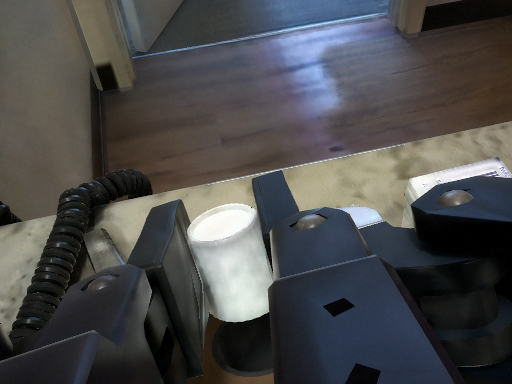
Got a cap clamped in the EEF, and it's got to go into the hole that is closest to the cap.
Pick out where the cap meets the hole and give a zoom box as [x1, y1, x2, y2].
[160, 104, 440, 384]
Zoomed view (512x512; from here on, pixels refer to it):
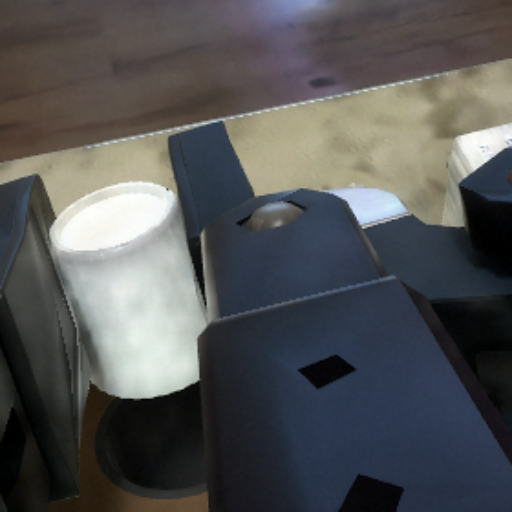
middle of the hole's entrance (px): (185, 422)
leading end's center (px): (160, 349)
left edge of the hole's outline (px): (106, 454)
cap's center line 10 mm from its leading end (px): (136, 283)
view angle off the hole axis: 46.4 deg
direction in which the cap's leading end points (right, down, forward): [0.27, 0.85, 0.45]
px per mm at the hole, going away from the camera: 5.9
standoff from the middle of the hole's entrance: 7.9 mm
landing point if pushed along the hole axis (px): (177, 396)
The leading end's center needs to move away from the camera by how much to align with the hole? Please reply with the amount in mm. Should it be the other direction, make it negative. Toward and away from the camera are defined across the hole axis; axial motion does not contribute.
-4.7
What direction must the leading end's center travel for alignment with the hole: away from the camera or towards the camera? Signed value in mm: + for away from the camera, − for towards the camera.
-4.7
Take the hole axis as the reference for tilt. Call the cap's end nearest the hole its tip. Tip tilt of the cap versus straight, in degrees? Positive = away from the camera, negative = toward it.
-1.9°
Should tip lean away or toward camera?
away
